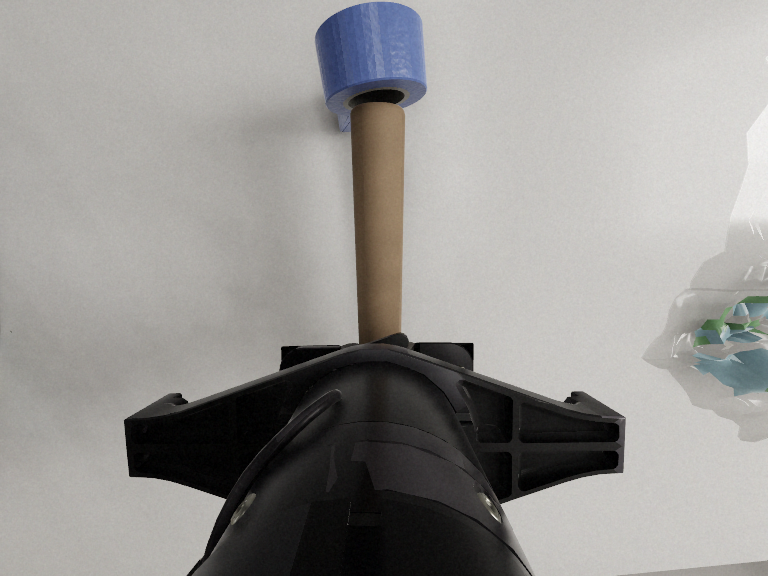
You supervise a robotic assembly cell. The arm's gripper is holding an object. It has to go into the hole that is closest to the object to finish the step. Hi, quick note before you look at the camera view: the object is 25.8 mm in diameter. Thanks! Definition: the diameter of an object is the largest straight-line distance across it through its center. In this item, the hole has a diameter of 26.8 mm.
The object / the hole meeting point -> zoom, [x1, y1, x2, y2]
[200, 60, 490, 350]
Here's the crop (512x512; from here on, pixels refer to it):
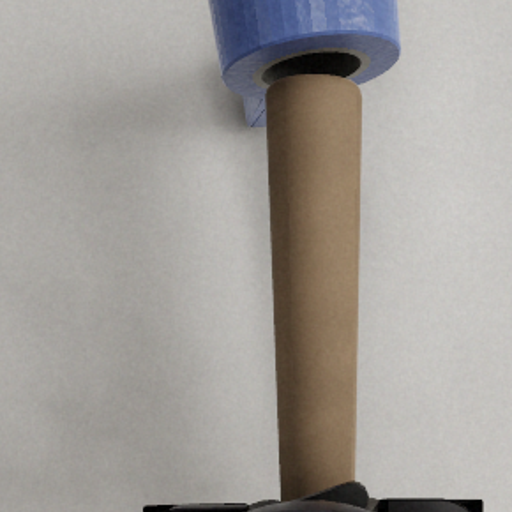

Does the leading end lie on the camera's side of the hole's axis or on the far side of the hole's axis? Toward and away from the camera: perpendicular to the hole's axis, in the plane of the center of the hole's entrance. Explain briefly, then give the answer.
Leading end at (313, 86), hole at (311, 71)
Gap along the axis ≈ 4.2 mm
Pushed straight in, it lands at (311, 67)
Its miss has a component of 4.0 px towards the camera
Scale that way ≈ 1.25 px/mm
Offset = 4.0 / 1.25 = 3.2 mm
So: camera's side

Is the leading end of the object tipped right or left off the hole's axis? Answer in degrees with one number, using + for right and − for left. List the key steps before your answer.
Leading end at (313, 86)
50 mm back along its center line: (315, 279)
If it were straight, that would be at (337, 278)
The difference has a component of 21.6 px left
At about 3.36 px/mm, that's 21.6 / 3.36 = 6.4 mm
Its tail end leans asin(6.4 / 50) = 7° that way, so its leading end points right
So: 7
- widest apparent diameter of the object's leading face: 95 px
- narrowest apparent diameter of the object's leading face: 28 px
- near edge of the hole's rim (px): (309, 53)
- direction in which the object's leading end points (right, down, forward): [0.00, -0.95, -0.32]
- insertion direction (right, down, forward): [-0.13, -0.94, -0.31]
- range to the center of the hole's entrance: 15.8 cm
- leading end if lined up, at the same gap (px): (313, 89)
